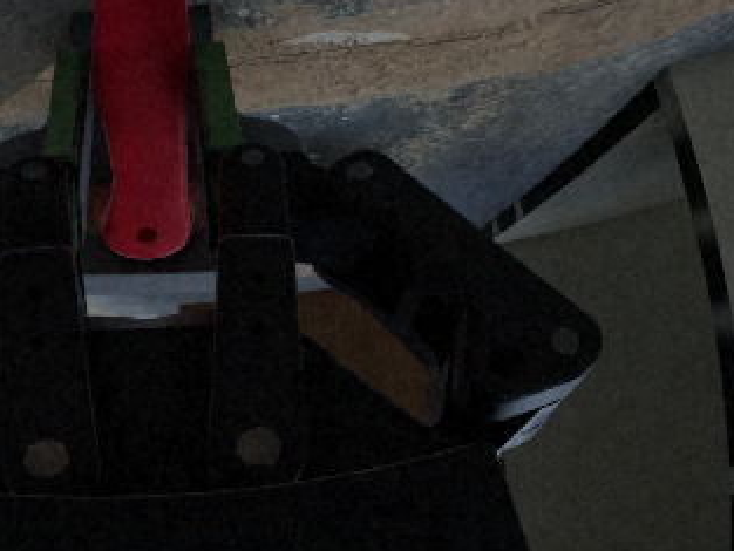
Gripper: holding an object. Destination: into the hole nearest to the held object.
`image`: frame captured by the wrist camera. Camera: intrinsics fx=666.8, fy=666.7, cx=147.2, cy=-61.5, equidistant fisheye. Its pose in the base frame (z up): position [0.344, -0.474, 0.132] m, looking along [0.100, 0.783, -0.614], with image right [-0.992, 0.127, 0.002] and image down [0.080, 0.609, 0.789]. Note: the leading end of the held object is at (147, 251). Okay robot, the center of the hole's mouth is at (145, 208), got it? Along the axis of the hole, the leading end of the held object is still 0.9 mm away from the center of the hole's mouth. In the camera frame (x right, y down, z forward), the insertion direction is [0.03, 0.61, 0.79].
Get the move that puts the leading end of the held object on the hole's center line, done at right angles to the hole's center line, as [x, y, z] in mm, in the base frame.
[0.6, -0.1, -14.5]
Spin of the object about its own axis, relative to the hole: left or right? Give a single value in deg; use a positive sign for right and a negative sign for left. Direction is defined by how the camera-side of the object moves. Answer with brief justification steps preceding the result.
Across its leading end, its midline runs from (127, 252) to (166, 250)
Matched to the hole, that would run from (127, 251) to (166, 251)
So it's rolled about 1° right
Answer: 1
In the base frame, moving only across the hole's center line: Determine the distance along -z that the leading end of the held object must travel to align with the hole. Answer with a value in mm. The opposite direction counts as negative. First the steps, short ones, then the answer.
Move right ≈ -0.7 mm, along [-1.00, 0.10, 0.00]
Move toward the bottom of the picture ≈ -14.5 mm, along [0.00, 0.00, 1.00]
z: -0.7 × 0.0 + -14.5 × 1.0 = -14.5 mm
Answer: 14.5
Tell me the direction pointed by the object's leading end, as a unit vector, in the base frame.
[0.09, 0.91, 0.41]
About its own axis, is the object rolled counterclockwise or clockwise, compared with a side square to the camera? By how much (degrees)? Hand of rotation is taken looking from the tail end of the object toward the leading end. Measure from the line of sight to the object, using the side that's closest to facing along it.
0°
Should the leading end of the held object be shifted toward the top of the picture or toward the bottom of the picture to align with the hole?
up
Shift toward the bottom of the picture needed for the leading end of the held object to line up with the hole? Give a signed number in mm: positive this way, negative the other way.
-14.5
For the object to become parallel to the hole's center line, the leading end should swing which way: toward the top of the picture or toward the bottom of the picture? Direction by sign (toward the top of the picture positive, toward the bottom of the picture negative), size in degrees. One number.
24
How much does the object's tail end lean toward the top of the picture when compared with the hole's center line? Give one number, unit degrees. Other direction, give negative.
24
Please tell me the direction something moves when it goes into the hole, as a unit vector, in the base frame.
[0.10, 1.00, 0.00]
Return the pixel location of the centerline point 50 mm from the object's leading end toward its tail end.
(142, 141)
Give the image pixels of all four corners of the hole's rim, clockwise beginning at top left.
(95, 189), (194, 186), (196, 227), (95, 229)
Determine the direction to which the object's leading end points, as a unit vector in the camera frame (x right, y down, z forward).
[0.02, 0.88, 0.47]
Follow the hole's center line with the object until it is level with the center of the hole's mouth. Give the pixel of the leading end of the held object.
(147, 252)
